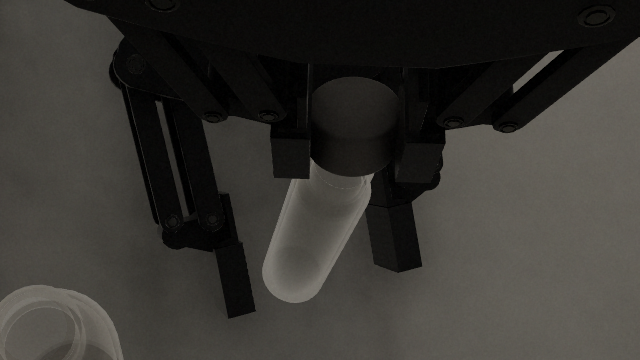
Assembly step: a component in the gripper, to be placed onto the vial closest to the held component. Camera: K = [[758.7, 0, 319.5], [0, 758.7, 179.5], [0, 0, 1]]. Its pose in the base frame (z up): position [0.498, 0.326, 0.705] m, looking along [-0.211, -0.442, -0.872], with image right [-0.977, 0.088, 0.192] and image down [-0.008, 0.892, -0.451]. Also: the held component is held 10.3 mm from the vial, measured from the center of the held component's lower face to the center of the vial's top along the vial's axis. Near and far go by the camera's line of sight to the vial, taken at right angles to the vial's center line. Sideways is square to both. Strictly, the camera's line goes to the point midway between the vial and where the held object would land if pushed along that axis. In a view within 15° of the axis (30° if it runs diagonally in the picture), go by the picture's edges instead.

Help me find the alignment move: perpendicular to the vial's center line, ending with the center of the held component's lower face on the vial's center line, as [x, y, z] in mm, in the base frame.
[-0.8, -1.9, 0.0]
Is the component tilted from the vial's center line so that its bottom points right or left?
Right
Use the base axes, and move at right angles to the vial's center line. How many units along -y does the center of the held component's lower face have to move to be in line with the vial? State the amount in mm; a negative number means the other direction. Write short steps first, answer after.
Move right ≈ -0.1 mm, along [-0.89, 0.46, 0.00]
Move to the far side ≈ 2.0 mm, along [-0.46, -0.89, 0.00]
y: -0.1 × 0.46 + 2.0 × -0.89 = -1.8 mm
Final answer: 1.8
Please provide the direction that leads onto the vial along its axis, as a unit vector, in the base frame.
[0.00, 0.00, -1.00]
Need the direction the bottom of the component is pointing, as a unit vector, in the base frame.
[-0.14, 0.25, -0.96]
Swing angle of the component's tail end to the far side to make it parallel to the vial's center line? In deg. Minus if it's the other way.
-9
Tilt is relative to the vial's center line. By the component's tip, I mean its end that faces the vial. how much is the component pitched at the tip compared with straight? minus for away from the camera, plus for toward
+9°
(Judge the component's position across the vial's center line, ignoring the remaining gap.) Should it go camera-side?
No.
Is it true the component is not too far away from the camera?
Yes
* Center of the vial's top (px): (344, 159)
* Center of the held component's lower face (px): (351, 145)
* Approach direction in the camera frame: [-0.19, 0.45, 0.87]
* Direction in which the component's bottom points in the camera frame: [-0.02, 0.66, 0.75]
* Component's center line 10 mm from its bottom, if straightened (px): (361, 122)
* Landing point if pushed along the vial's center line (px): (341, 166)
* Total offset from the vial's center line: 2.0 mm
